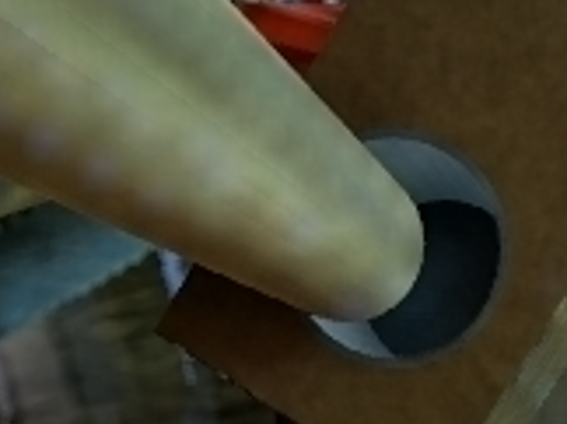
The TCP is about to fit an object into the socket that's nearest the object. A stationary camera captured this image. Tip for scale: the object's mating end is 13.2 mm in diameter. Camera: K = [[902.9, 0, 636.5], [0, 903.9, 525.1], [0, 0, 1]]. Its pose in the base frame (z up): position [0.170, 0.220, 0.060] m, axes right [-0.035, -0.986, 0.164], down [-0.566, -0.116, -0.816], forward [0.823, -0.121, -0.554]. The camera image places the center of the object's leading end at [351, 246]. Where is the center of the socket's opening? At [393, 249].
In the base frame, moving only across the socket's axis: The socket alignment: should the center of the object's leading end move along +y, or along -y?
-y
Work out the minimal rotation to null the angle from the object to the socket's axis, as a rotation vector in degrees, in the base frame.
[0, -1, 0]
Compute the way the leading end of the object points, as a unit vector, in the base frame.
[0.87, -0.13, -0.48]
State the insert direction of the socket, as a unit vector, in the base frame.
[0.87, -0.13, -0.47]
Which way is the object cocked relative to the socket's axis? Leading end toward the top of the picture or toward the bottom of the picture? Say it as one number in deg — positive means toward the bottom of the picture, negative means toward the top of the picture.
1
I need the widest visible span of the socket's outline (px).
220 px
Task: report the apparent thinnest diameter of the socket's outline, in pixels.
211 px
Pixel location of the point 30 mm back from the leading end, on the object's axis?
[158, 116]
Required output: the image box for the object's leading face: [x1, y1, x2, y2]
[275, 167, 428, 324]
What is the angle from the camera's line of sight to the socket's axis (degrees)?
19°
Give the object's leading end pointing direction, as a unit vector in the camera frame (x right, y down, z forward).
[0.02, -0.08, 1.00]
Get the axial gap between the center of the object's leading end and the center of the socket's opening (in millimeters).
1.8 mm
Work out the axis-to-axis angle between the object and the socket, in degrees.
1°
